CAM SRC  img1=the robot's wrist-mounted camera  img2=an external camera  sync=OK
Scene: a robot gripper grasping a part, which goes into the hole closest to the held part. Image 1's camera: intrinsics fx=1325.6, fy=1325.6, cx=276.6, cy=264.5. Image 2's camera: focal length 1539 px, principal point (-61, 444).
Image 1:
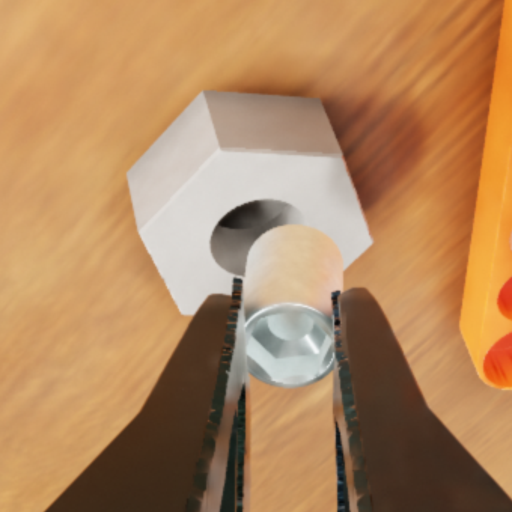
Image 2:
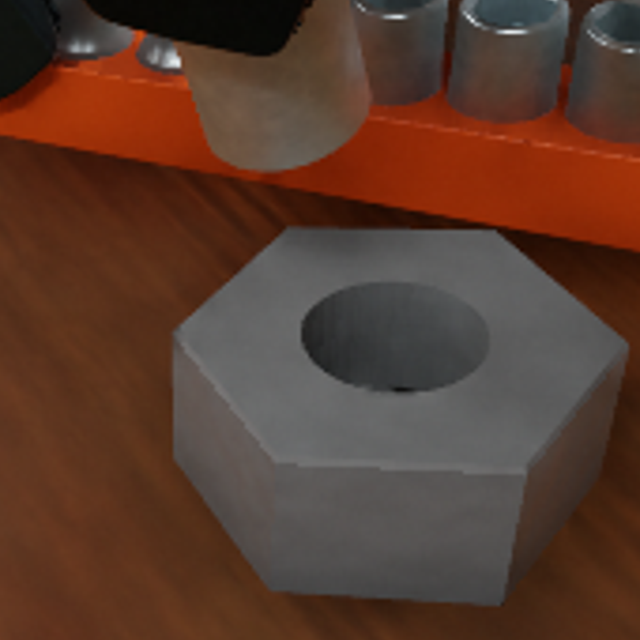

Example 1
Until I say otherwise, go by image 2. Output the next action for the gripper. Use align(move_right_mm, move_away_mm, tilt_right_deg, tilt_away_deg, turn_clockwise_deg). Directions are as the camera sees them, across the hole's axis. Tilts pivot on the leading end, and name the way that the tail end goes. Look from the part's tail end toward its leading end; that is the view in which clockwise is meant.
align(10.2, -4.3, 12, 11, 0)
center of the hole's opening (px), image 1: (259, 239)
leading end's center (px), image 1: (294, 263)
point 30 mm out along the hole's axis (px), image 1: (300, 372)
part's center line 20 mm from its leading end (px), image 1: (290, 345)
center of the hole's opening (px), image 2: (394, 334)
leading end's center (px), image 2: (287, 118)
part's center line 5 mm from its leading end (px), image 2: (275, 71)
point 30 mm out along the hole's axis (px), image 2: (427, 22)
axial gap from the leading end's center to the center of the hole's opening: 19.1 mm
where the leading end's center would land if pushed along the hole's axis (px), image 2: (280, 300)
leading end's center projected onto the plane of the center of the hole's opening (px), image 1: (268, 183)
